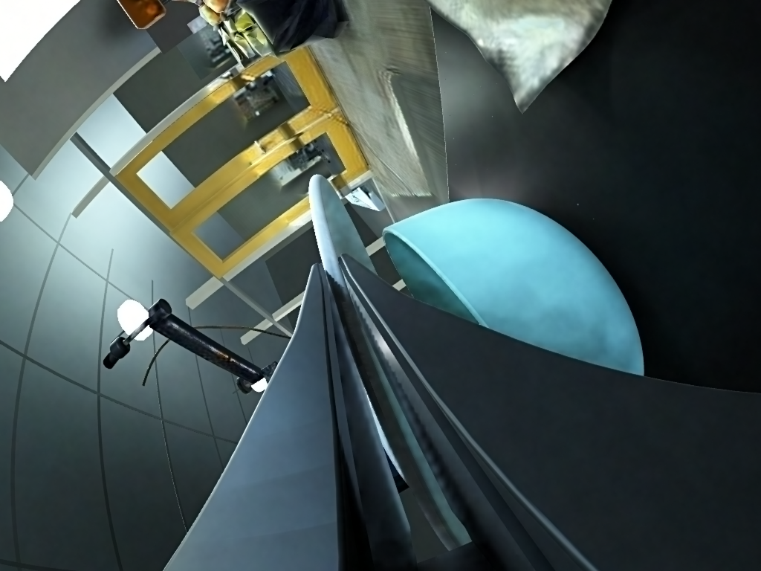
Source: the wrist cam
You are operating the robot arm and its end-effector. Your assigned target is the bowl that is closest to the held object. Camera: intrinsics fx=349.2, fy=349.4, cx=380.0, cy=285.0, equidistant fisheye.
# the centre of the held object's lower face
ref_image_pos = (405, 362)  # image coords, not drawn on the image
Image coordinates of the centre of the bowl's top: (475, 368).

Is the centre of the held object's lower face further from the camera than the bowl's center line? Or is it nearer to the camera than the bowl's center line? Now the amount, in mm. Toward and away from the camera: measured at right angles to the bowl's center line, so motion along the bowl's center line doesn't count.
Can't tell exactly from this view: somewhere between 25.0 mm nearer and 7.0 mm nearer. A closer look or another angle would help.
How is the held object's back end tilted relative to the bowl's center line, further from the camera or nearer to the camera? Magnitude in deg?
Further, 1°
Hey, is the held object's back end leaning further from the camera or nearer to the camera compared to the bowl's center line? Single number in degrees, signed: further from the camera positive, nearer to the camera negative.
1
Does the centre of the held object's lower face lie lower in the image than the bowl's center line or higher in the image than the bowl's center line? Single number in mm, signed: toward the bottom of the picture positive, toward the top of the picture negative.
-23.2
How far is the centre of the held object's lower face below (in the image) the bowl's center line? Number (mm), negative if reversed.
-23.2
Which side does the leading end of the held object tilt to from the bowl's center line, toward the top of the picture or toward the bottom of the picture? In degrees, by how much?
Down, 13°
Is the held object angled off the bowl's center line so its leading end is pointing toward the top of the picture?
No
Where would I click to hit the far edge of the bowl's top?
(461, 370)
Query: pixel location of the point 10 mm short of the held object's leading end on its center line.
(386, 370)
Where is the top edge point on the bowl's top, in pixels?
(383, 243)
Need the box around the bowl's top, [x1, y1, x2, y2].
[381, 229, 579, 498]
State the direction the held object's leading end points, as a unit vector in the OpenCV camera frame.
[0.92, -0.38, -0.05]
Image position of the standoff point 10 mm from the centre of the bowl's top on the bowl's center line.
(459, 379)
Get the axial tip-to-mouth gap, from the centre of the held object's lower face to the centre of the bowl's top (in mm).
27.6 mm
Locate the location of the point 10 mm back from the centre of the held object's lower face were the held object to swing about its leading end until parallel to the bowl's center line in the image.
(388, 374)
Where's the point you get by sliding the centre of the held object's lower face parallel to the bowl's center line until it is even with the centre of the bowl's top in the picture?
(451, 329)
